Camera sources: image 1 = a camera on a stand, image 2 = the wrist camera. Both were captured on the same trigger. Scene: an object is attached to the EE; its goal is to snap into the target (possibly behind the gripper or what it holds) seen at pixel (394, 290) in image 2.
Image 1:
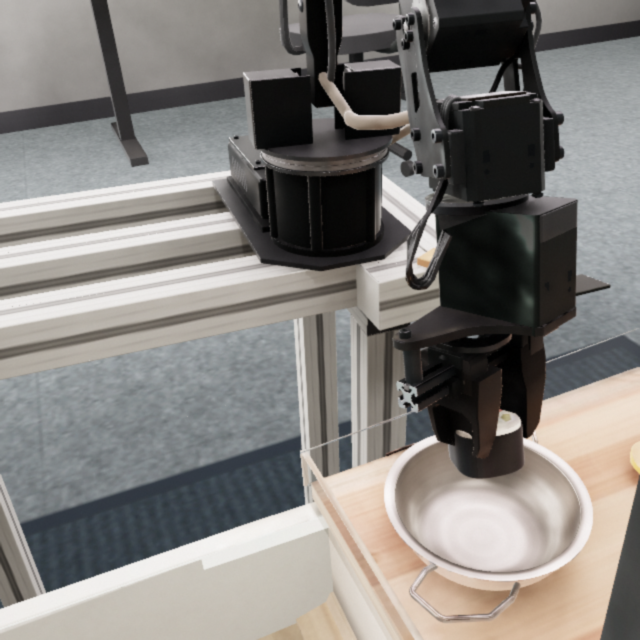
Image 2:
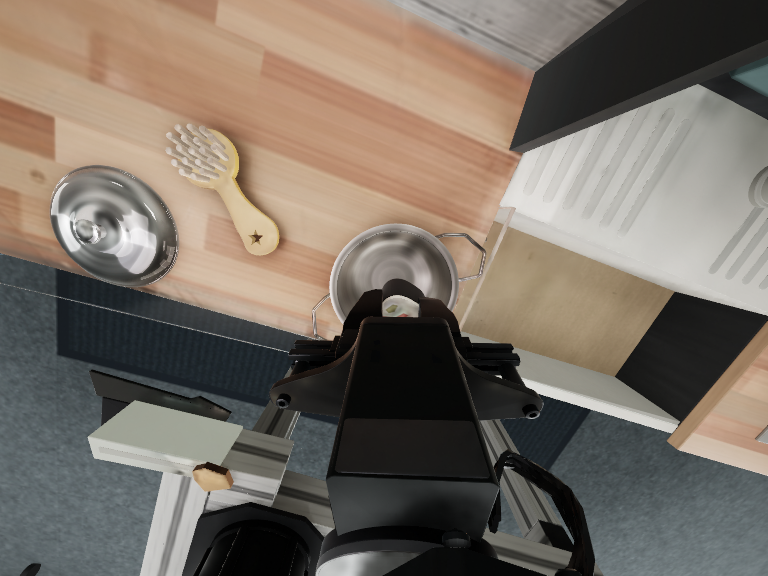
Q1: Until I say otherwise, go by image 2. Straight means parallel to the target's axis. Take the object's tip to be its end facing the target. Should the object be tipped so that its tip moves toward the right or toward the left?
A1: Its tip should move toward the left.
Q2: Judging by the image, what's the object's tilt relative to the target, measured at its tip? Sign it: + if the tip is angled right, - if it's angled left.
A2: 7°
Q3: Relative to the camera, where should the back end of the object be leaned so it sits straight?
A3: Toward the camera
